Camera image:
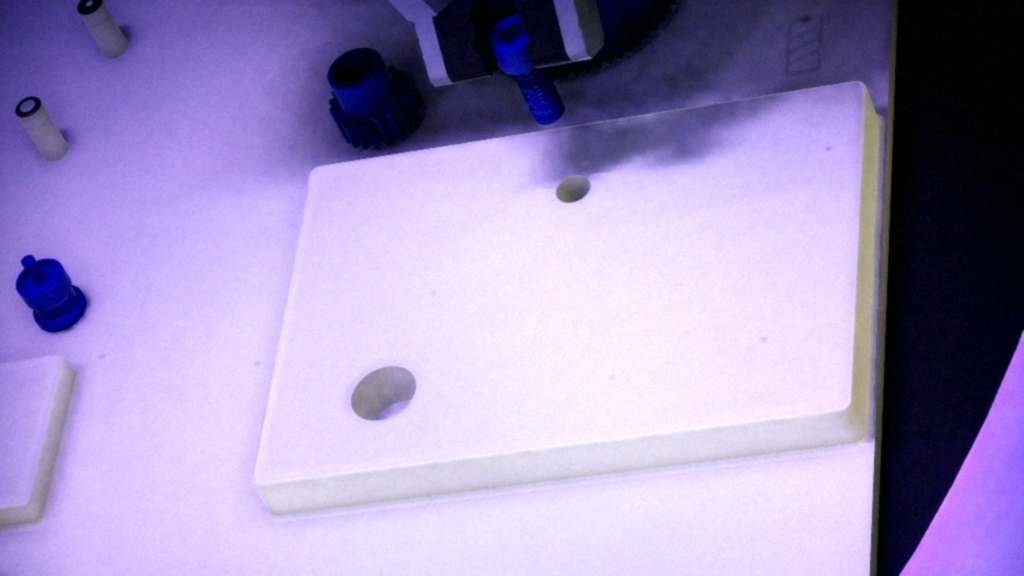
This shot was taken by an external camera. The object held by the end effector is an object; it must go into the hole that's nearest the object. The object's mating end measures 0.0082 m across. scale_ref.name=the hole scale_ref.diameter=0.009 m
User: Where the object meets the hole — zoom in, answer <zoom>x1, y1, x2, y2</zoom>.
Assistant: <zoom>440, 0, 670, 230</zoom>
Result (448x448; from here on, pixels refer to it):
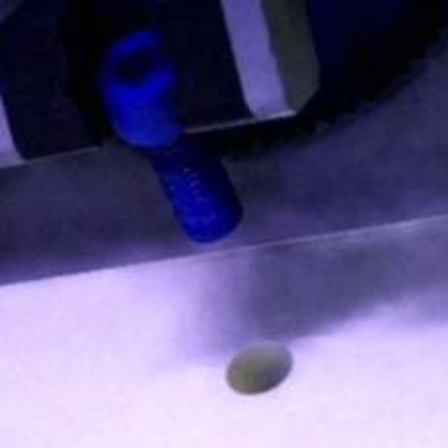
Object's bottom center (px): (213, 219)
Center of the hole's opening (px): (259, 367)
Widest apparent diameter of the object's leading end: 64 px
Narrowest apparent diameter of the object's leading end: 43 px
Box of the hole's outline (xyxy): [226, 341, 292, 393]
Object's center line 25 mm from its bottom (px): (147, 84)
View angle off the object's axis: 48°
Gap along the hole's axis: 25 mm
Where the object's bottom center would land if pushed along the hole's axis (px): (273, 349)
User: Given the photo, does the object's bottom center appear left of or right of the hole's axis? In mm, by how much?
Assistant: Right, 3 mm
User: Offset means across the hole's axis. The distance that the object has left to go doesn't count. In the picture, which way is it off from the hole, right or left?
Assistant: right
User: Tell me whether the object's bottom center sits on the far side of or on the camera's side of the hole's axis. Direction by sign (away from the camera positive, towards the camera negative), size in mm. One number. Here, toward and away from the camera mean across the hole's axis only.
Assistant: 2
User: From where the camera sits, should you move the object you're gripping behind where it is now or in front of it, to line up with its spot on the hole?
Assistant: In front
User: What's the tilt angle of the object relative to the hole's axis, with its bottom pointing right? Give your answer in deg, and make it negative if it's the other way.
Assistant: 1
